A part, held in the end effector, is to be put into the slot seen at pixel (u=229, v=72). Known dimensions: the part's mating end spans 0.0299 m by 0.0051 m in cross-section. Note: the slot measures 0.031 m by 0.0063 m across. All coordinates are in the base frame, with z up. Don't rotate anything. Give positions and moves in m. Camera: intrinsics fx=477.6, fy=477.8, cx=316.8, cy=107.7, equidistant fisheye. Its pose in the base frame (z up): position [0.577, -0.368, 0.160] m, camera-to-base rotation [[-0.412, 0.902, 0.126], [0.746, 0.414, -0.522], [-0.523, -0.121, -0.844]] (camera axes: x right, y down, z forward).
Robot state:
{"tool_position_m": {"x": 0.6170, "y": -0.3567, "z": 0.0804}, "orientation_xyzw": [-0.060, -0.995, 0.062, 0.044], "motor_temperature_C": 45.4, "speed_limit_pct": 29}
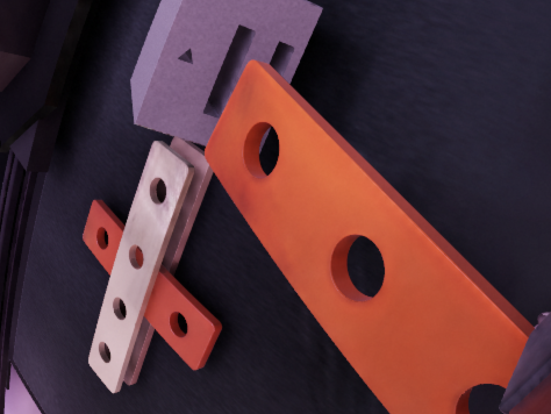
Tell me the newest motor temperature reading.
45.4 C
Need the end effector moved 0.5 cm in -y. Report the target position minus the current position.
{"x": 0.0000, "y": -0.0050, "z": 0.0000}
